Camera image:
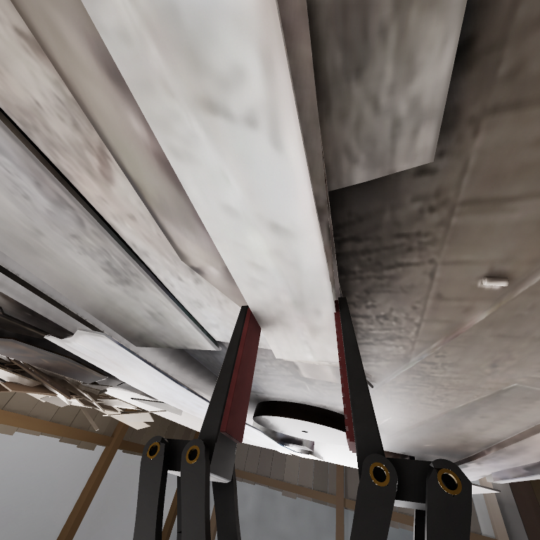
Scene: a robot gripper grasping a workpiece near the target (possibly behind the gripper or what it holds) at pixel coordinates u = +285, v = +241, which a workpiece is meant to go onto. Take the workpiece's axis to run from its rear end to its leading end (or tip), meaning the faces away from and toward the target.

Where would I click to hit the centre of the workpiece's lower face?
(270, 253)
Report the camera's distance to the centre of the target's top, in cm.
13.7 cm
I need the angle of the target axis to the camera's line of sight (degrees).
42
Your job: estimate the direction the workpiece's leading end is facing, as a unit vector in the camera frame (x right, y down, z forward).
[0.21, -0.72, 0.66]
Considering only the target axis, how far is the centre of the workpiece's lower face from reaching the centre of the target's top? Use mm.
22.2 mm
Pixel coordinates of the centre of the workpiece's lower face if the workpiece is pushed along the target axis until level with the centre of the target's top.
(278, 225)
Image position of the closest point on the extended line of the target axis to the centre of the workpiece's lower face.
(278, 269)
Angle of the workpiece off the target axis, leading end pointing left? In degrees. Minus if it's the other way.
-1
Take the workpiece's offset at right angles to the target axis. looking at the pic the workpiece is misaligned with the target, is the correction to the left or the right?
to the right
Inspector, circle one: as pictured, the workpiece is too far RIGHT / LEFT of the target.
Left
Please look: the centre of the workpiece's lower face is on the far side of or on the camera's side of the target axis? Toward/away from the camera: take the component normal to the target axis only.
camera's side
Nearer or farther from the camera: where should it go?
farther
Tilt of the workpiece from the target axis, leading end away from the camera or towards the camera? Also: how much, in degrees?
1° away
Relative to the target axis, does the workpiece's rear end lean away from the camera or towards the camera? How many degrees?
1° towards
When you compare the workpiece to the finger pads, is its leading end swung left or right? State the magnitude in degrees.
Hard to tell from this view: probably between 1° left and 31° right. I'd look again from closer, or from another side.
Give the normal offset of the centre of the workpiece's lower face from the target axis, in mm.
11.6
